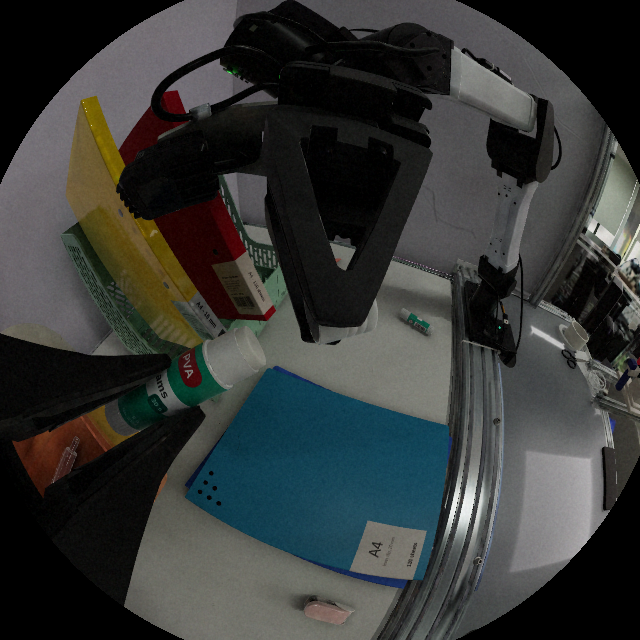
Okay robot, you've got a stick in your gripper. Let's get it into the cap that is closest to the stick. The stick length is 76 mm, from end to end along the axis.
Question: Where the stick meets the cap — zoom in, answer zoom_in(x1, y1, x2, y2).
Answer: zoom_in(40, 170, 350, 480)
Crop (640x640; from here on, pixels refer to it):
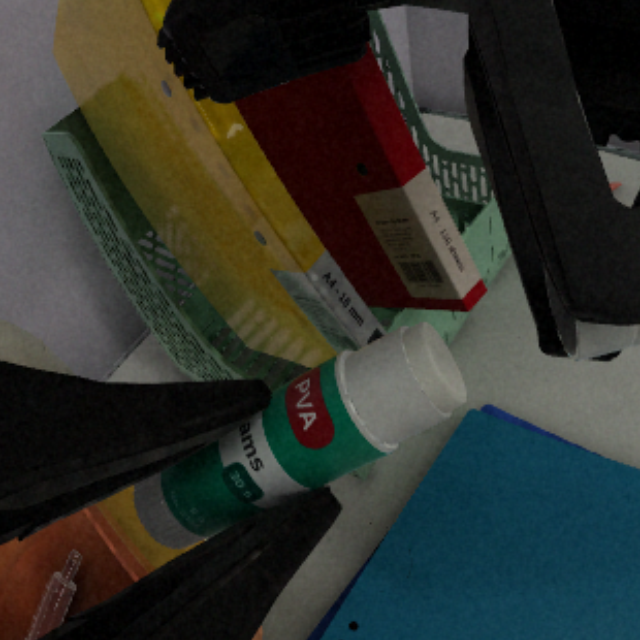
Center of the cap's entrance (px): (560, 302)
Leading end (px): (446, 360)
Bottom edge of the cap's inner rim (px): (573, 356)
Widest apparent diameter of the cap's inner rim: 109 px
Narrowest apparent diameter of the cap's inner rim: 21 px
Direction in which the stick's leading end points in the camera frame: [0.89, -0.45, 0.09]
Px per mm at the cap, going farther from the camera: 1.2
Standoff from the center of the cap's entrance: 20.1 mm
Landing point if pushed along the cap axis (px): (560, 333)
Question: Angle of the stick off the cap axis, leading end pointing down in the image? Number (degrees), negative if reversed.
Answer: -14
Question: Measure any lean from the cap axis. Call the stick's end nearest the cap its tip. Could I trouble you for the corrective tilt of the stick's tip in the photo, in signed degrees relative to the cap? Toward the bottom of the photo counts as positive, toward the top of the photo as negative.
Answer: +14°
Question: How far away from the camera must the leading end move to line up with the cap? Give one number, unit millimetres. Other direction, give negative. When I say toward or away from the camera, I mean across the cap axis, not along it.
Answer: -5.9
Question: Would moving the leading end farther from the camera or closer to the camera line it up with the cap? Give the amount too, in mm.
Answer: Closer, 5.9 mm
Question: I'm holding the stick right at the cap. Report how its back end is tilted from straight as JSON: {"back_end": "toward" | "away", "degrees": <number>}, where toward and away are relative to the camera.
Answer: {"back_end": "away", "degrees": 8}
